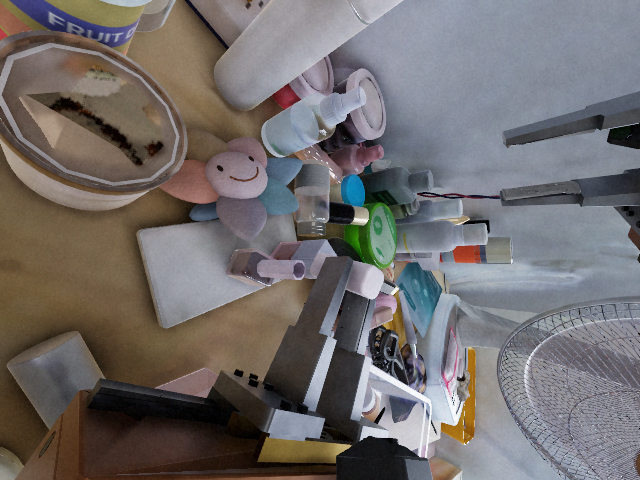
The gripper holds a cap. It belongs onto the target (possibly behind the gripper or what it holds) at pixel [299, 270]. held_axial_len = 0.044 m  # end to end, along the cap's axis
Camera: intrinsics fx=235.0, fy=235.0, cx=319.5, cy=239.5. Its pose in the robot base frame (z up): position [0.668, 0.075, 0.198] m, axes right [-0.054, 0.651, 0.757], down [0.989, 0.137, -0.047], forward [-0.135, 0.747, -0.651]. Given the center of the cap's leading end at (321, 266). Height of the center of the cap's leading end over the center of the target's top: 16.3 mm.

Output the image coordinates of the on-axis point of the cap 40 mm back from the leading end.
(368, 281)
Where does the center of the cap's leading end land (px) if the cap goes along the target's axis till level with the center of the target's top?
(303, 265)
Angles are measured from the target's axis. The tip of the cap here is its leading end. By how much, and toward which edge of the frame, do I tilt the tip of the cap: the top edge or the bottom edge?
10.1° toward the bottom edge
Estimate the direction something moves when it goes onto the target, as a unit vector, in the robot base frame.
[0.00, 0.00, -1.00]
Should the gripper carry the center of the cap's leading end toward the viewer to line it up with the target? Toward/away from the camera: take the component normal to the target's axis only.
yes
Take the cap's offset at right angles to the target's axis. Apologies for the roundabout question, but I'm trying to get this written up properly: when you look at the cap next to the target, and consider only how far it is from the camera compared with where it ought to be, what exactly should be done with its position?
Move it closer to the camera
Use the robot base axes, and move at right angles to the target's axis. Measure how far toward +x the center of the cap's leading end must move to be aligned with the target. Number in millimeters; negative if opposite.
3.2
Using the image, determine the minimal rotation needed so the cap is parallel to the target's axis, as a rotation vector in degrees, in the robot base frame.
[-10, -10, 0]
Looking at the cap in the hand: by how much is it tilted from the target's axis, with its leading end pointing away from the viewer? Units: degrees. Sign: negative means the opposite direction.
10.1
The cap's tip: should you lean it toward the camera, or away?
toward
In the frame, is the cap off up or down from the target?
up
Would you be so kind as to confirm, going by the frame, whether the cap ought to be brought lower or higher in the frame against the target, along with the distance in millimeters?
Lower, 3.2 mm
